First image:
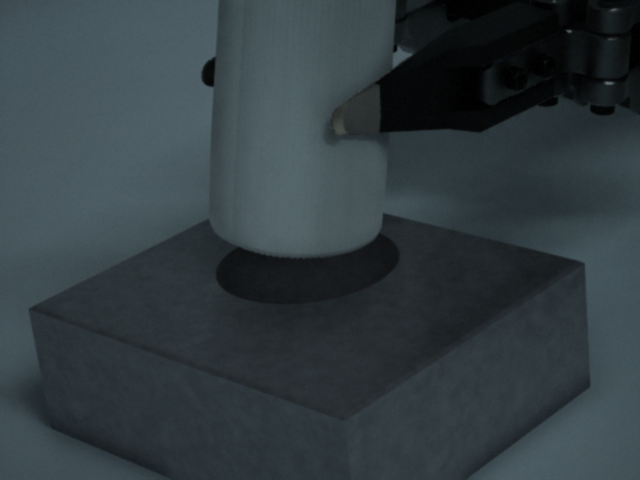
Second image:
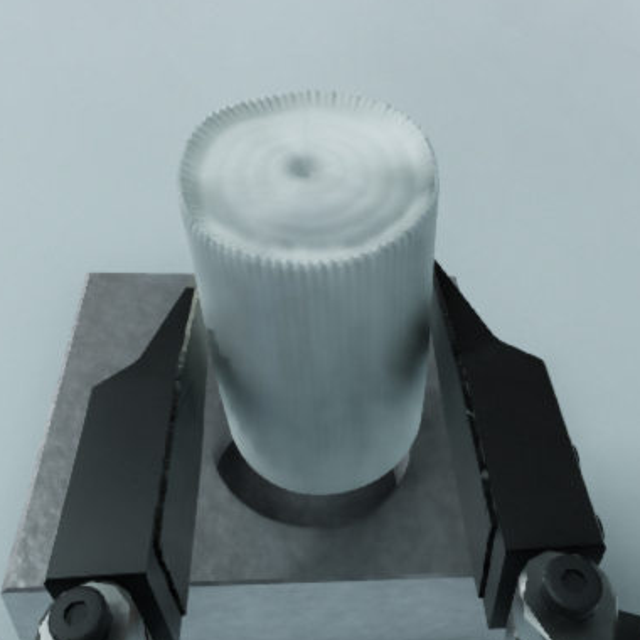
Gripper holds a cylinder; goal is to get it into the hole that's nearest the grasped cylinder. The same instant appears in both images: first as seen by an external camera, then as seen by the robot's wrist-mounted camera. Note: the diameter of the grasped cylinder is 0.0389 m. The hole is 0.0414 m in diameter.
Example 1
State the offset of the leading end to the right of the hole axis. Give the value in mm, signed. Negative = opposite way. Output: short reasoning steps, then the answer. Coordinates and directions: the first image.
Leading end at [295, 228], hole at [307, 262]
Gap along the axis ≈ 8.0 mm
Pushed straight in, it lands at [299, 261]
Its miss has a component of 7.8 px to the left
Scale that way ≈ 4.5 px/mm
Offset = 7.8 / 4.5 = 1.7 mm
Answer: -1.7
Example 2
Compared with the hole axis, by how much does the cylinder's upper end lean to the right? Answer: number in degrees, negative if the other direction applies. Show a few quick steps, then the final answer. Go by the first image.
Leading end at [295, 228]
50 mm back along its center line: [307, 8]
If it were straight, that would be at [269, 9]
The difference has a component of 38.3 px to the right
At about 4.78 px/mm, that's 38.3 / 4.78 = 8.0 mm
Its upper end leans asin(8.0 / 50) = 9° that way, so its leading end points to the left
Answer: 9
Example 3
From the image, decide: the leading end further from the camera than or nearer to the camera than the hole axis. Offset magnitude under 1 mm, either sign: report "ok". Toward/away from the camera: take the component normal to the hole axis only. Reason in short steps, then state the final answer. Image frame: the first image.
The first image: leading end at [295, 228], hole at [307, 262]
The second image: leading end at [324, 406], hole at [311, 432]
Let g be the gap along the axis, d the offset away from the first image's camera, and s the offset to the right in the first image
s ≈ -1.7 mm
In the first image it looks 7.9 mm out along the axis: 0.91 g + 0.41 d = 7.9
In the second image it looks 2.2 mm across the axis (right is positive): 0.79 d - 0.61 s = 2.2
Solving: g = 8.0 mm, d = 1.5 mm
Answer: Further
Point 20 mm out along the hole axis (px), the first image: [297, 179]
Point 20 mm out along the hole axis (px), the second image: [317, 367]
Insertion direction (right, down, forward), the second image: [-0.08, 0.77, 0.63]
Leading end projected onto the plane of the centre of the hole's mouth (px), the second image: [322, 431]
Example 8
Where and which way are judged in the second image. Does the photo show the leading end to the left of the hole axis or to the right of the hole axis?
Right
